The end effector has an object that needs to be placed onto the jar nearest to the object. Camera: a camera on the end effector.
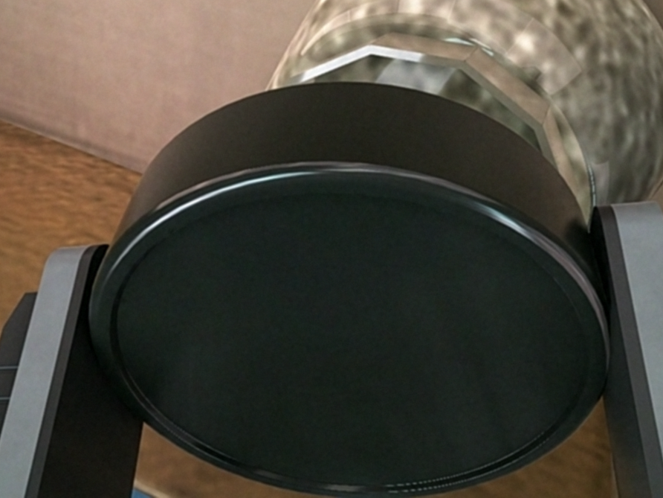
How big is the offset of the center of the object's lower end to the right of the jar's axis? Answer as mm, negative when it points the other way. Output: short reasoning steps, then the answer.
Leading end at [352, 278], jar at [392, 218]
Gap along the axis ≈ 23.2 mm
Pushed straight on, it lands at [396, 218]
Its miss has a component of 3.3 px to the right
Scale that way ≈ 5.68 px/mm
Offset = 3.3 / 5.68 = 0.6 mm
Answer: 0.6

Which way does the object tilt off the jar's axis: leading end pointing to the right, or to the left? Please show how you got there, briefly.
Leading end at [352, 278]
10 mm back along its center line: [347, 332]
If it were straight, that would be at [328, 312]
The difference has a component of 17.9 px to the right
At about 7.23 px/mm, that's 17.9 / 7.23 = 2.5 mm
Its back end leans asin(2.5 / 10) = 14° that way, so its leading end points to the left
Answer: Left

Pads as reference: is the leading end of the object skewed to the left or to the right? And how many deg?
Left, 1 deg

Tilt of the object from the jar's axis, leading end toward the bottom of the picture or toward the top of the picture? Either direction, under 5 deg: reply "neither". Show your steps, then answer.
Leading end at [352, 278]
10 mm back along its center line: [347, 332]
If it were straight, that would be at [328, 312]
The difference has a component of 20.6 px toward the bottom of the picture
At about 6.51 px/mm, that's 20.6 / 6.51 = 3.2 mm
Its back end leans asin(3.2 / 10) = 19° that way, so its leading end points toward the top of the picture
Answer: Up
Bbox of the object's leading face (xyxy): [126, 79, 589, 409]
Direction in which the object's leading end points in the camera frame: [0.08, -0.66, 0.75]
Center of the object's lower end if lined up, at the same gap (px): [348, 278]
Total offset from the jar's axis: 0.6 mm
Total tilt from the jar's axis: 24 deg
